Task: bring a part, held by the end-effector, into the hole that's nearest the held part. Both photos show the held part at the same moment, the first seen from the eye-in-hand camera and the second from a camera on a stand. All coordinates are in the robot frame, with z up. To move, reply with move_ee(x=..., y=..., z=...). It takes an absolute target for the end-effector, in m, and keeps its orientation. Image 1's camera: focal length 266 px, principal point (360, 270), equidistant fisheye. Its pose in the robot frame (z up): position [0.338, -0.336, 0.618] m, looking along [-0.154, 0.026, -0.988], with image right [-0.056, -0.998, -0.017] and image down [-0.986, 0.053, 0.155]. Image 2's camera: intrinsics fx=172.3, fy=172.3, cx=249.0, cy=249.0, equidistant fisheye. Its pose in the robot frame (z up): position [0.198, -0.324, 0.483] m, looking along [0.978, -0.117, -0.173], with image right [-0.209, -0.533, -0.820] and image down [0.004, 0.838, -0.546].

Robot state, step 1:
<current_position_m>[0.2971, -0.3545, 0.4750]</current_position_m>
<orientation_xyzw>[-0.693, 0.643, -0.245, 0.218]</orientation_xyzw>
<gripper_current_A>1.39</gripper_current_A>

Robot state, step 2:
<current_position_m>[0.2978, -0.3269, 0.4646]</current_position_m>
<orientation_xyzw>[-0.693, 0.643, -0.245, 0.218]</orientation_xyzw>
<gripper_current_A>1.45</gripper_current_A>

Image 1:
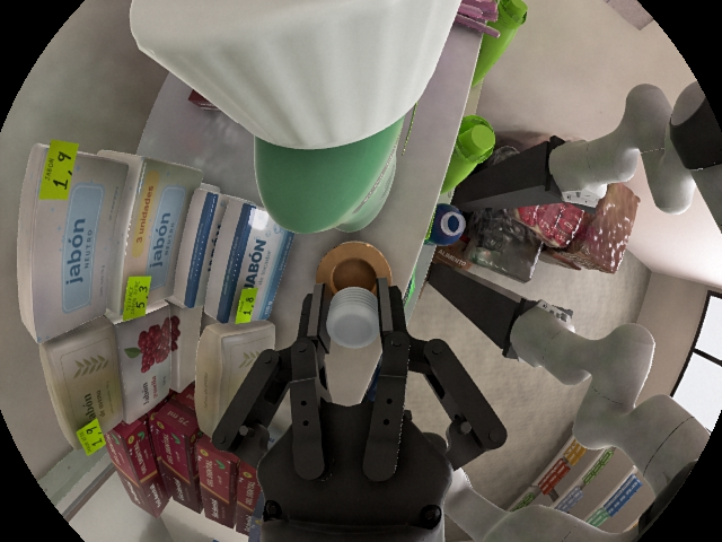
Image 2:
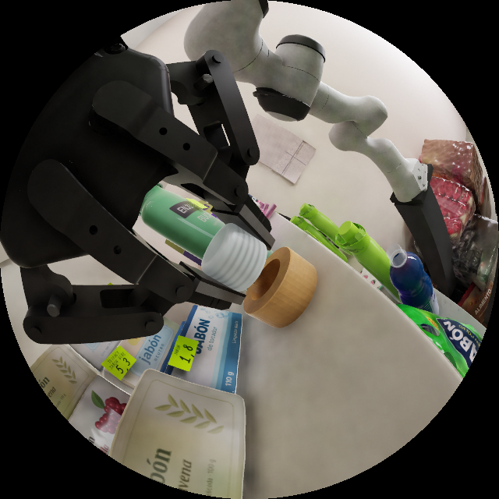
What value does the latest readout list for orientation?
[-0.693, 0.643, -0.245, 0.218]
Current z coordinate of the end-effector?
0.4646
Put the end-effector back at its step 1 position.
move_ee(x=0.2971, y=-0.3545, z=0.4750)
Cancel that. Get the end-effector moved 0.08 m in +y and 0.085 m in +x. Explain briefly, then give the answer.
Now at [0.2978, -0.3269, 0.4646]
Move by [0.0850, 0.0800, 0.0000]
x: 0.2978 + 0.0850 = 0.3828
y: -0.3269 + 0.0800 = -0.2469
z: 0.4646 + 0.0000 = 0.4646
=> move_ee(x=0.3828, y=-0.2469, z=0.4646)
